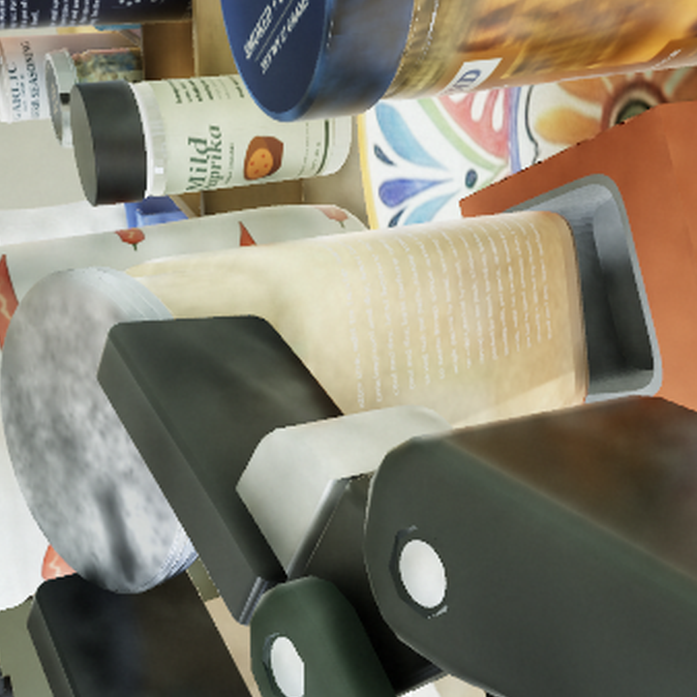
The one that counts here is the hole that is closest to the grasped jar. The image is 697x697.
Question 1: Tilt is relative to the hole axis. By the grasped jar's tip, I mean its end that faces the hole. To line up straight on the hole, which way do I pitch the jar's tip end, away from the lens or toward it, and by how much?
Toward the lens, 24°
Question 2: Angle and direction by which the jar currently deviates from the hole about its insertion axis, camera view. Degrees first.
10° clockwise
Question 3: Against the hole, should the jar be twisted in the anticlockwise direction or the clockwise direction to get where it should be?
anticlockwise
